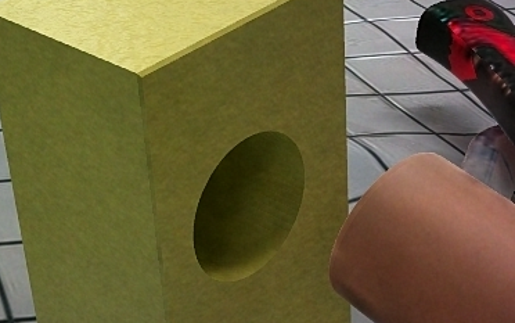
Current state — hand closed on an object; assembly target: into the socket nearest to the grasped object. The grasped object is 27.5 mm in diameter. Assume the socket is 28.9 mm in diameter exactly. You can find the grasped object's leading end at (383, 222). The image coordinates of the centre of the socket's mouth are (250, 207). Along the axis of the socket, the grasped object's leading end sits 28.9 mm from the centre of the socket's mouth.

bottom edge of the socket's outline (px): (216, 280)
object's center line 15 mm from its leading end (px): (458, 275)
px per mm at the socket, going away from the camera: 3.3
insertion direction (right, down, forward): [-0.63, -0.32, 0.71]
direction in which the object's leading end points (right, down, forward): [-0.62, -0.51, 0.59]
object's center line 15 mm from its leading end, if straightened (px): (463, 257)
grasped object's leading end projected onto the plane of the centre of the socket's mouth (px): (251, 162)
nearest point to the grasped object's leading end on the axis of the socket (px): (380, 269)
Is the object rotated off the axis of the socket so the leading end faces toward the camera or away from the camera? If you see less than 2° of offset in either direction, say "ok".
toward
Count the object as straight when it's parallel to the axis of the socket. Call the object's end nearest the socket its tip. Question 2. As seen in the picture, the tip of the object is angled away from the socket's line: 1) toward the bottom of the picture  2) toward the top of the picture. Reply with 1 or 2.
2
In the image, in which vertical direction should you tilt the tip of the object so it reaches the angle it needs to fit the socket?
Down
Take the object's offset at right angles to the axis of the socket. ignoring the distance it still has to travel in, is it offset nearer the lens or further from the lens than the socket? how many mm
nearer the lens, 5 mm
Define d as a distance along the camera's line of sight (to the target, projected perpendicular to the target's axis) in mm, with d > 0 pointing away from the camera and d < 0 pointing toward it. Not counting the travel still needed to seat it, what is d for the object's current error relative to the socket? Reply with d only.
-5
